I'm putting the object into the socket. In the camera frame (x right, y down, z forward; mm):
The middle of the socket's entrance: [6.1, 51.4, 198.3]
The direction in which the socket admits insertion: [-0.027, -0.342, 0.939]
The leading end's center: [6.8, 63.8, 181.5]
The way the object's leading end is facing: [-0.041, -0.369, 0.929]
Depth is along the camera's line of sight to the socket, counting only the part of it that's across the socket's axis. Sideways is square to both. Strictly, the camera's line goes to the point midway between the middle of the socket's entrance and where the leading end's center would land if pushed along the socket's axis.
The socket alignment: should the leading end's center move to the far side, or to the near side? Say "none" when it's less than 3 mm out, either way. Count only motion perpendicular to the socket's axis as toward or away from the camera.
near side
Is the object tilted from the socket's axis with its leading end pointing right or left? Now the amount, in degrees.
1° left
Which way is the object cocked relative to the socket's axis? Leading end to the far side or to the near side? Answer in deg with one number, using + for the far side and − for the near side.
-2
